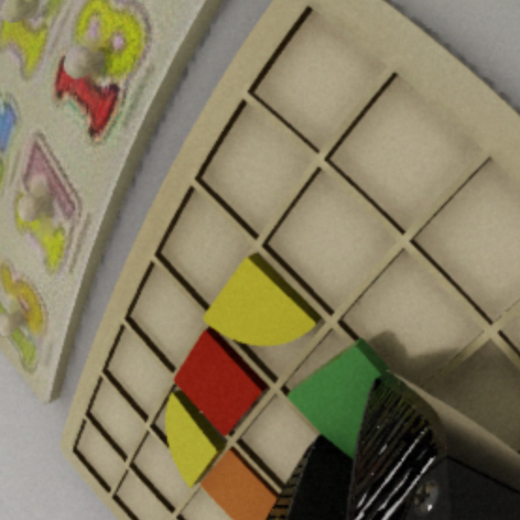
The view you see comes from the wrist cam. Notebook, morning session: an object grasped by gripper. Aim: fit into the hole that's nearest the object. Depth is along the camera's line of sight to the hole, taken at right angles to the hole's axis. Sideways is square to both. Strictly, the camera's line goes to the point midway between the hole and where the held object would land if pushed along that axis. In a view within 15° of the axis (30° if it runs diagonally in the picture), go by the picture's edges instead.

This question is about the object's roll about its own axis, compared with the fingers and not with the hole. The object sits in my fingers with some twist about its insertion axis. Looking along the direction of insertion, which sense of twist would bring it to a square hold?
Counterclockwise
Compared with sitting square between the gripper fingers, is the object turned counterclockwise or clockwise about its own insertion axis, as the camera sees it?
Clockwise
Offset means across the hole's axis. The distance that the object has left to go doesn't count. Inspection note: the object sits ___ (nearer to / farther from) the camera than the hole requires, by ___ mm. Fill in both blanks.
Nearer to, 8.2 mm
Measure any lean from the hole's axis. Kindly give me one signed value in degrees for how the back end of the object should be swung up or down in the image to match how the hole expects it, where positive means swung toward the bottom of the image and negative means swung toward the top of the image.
-11°
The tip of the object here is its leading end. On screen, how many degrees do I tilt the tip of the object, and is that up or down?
11°, down
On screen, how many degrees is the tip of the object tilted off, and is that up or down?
11°, up
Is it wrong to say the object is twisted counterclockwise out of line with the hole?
Yes
